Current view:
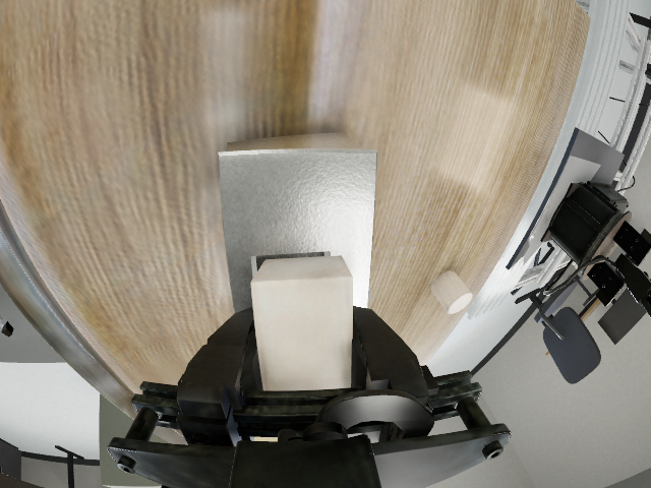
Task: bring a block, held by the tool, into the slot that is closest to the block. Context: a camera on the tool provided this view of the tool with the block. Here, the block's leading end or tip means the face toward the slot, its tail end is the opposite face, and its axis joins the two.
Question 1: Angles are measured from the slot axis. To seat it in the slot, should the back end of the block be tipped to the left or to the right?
right
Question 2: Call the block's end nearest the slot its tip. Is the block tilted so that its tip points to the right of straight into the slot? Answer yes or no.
yes
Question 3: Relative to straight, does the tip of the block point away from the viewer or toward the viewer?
away
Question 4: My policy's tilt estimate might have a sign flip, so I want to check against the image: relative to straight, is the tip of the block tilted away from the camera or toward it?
The tip is tilted away from the camera.
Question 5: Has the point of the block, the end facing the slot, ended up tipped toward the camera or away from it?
Away from it
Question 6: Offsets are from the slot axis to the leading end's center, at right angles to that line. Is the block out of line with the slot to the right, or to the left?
right
